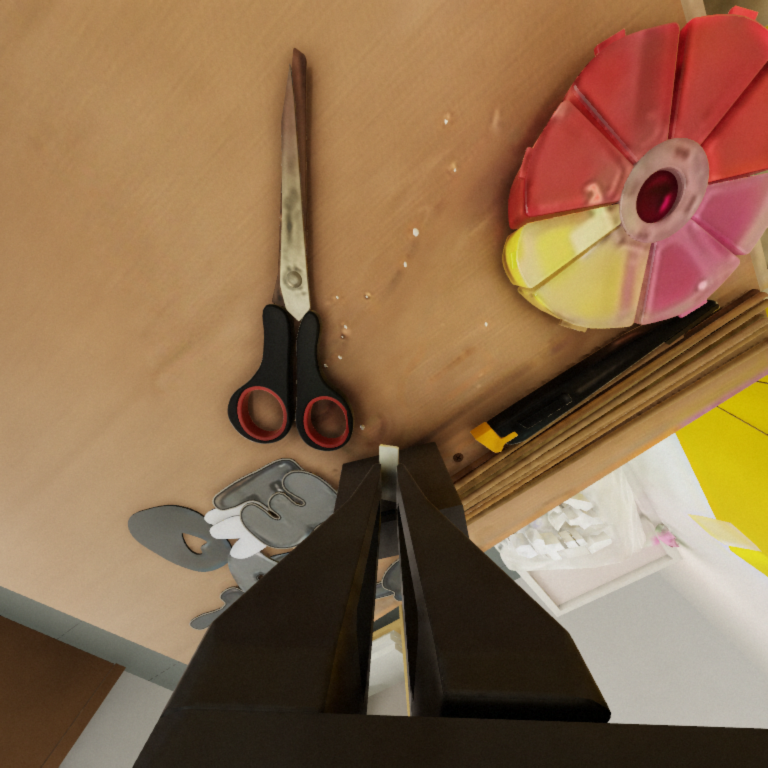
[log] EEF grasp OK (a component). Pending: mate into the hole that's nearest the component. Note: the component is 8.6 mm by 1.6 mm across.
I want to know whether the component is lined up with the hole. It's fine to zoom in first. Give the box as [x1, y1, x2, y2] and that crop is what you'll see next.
[330, 440, 440, 550]
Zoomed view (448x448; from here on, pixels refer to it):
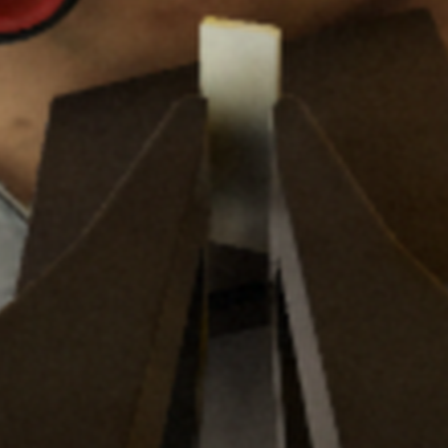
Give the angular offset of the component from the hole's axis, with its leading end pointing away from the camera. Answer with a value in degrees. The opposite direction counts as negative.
4
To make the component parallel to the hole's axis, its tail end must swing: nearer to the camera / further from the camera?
further
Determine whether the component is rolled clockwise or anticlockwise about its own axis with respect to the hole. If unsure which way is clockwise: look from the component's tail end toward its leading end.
clockwise
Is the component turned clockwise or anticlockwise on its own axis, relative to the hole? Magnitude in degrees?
clockwise, 20°
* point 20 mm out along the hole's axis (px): (177, 158)
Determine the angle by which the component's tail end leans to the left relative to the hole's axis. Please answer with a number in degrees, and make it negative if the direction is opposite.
-13
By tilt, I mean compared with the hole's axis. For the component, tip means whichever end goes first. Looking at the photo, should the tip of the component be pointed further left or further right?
It should be pointed further right.
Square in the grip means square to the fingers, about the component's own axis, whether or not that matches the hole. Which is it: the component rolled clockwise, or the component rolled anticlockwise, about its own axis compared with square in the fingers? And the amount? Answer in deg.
clockwise, 16°
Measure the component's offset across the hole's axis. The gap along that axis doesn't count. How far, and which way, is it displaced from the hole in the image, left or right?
3.6 mm right
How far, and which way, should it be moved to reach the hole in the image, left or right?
3.6 mm left
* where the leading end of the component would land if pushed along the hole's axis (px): (246, 260)
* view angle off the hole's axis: 43°
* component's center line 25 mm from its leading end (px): (238, 62)
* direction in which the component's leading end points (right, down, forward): [0.02, 0.93, 0.35]
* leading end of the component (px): (241, 243)
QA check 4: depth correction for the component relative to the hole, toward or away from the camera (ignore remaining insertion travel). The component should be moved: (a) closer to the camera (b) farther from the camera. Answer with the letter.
a
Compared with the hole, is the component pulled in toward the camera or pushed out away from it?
Pushed out
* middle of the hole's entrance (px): (225, 298)
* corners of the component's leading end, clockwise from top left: (208, 229), (279, 246), (275, 258), (203, 240)
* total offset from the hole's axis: 5.2 mm
